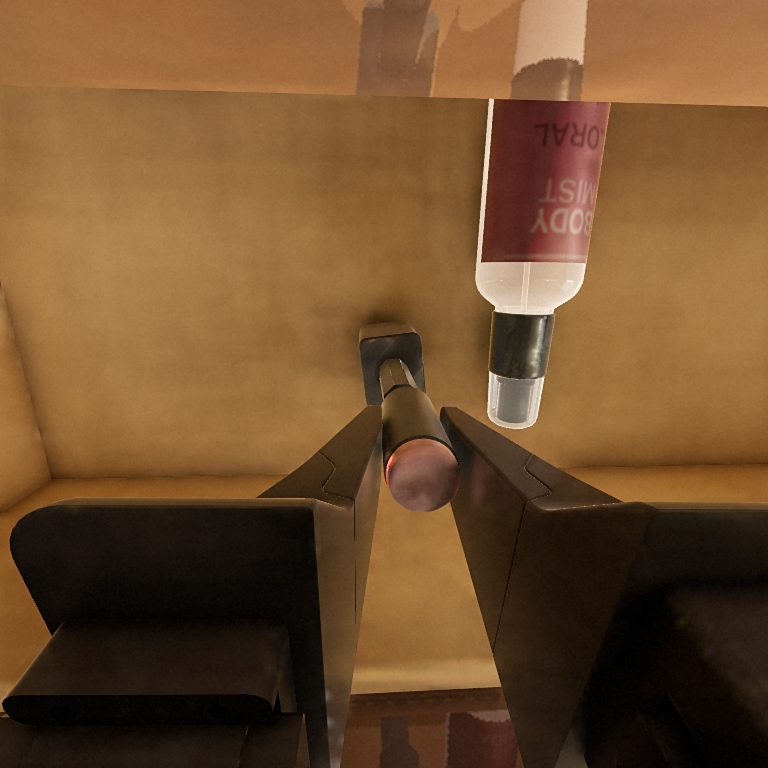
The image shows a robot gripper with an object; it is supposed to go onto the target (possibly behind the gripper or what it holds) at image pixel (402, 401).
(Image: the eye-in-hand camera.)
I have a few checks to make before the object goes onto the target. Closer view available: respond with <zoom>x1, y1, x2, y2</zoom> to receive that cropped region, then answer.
<zoom>330, 340, 490, 500</zoom>
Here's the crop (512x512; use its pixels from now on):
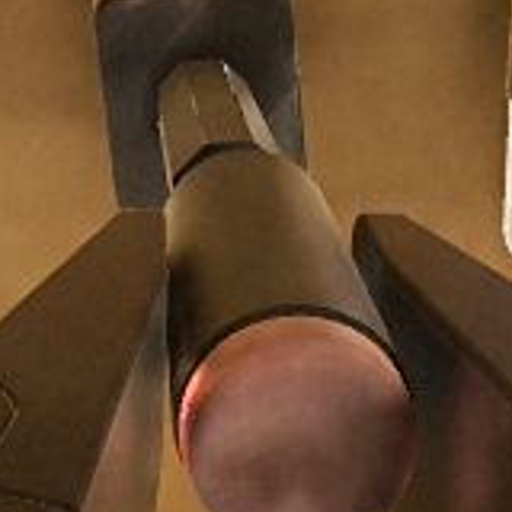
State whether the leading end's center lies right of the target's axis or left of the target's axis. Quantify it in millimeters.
right, 0.4 mm
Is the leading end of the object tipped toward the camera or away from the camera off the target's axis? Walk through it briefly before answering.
If it were straight, the object would be seen about 21° from end-on
It's seen about 18° from end-on
Its back end leans 21 - 18 = 3° toward the camera, so its leading end points away from the camera
Final answer: away
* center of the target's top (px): x=231, y=197
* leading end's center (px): x=245, y=232
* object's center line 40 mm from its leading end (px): x=289, y=403
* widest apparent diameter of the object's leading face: 170 px
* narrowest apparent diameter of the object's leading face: 162 px
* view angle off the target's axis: 19°
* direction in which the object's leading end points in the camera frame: [-0.02, -0.22, 0.97]
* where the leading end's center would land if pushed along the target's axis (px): x=240, y=216
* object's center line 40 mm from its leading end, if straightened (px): x=307, y=430
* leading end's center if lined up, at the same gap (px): x=235, y=212
